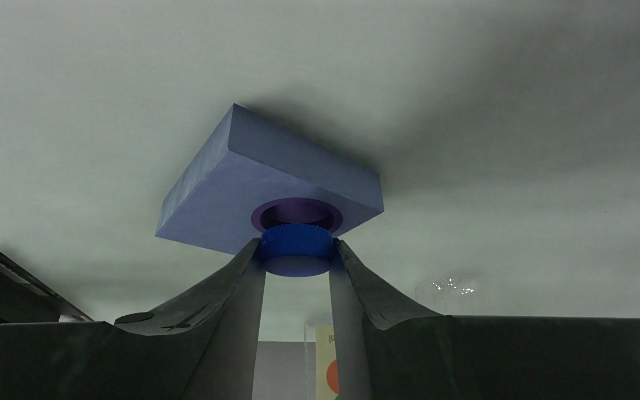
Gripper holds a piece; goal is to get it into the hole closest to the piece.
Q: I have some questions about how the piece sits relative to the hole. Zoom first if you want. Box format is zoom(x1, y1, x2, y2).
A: zoom(190, 130, 360, 300)
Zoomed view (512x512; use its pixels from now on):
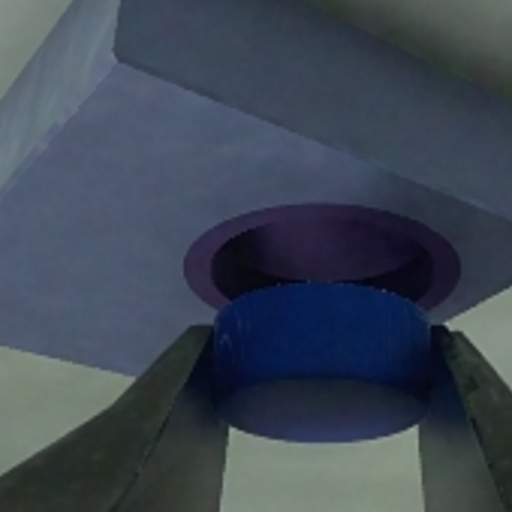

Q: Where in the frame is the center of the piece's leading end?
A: (323, 328)

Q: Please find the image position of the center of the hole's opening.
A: (323, 275)

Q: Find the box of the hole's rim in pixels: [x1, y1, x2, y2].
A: [208, 217, 435, 323]

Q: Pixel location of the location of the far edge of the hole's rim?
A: (322, 323)

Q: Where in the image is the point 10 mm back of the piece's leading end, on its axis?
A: (321, 396)

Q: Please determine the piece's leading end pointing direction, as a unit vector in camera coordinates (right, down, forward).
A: [-0.01, -0.87, 0.49]

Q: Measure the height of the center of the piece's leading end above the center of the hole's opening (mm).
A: 10 mm

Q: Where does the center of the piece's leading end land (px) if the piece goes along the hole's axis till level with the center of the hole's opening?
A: (324, 267)

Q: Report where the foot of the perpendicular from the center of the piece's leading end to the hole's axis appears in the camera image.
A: (322, 335)

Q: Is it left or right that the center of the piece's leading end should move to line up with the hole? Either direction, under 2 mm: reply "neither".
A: neither

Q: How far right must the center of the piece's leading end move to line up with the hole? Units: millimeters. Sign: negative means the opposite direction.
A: 0

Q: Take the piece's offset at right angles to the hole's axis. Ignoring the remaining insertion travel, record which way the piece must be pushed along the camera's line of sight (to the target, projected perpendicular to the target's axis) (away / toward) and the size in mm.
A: Away, 2 mm
